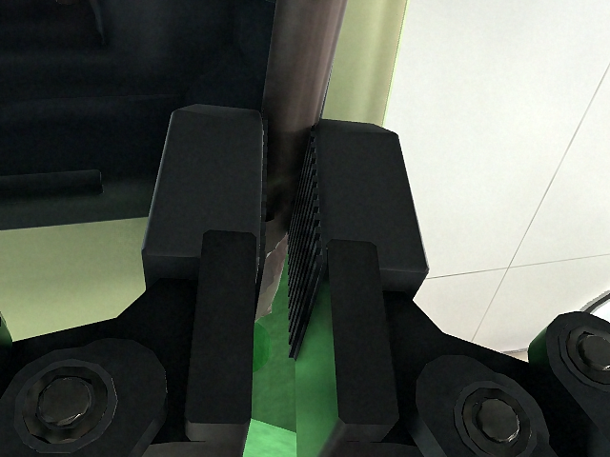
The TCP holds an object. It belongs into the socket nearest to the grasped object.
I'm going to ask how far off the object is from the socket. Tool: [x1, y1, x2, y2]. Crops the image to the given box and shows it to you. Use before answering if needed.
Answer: [90, 150, 380, 440]
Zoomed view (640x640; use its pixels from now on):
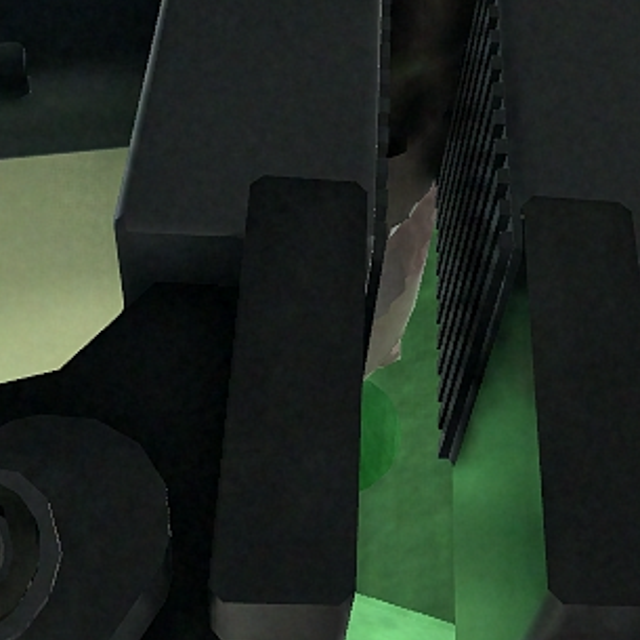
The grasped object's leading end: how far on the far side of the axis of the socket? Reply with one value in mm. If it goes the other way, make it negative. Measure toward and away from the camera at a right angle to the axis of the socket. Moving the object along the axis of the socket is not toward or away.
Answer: +1.7
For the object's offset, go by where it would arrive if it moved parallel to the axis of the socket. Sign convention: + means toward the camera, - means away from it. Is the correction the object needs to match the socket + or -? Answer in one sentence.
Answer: The correction is +.
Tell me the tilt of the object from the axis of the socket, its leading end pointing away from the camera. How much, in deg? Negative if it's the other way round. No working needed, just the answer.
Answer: +5
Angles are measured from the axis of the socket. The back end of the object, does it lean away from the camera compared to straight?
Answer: No
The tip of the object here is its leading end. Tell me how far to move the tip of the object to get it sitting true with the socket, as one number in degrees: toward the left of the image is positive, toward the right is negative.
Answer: -4°
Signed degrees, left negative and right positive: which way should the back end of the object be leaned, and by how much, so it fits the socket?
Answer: -4°
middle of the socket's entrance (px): [324, 432]
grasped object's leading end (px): [357, 367]
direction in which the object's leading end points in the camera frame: [-0.17, 0.63, 0.76]
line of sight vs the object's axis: 31°
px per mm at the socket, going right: 14.6
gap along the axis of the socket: 5.3 mm
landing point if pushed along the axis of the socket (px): [354, 412]
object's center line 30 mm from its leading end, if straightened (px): [377, 9]
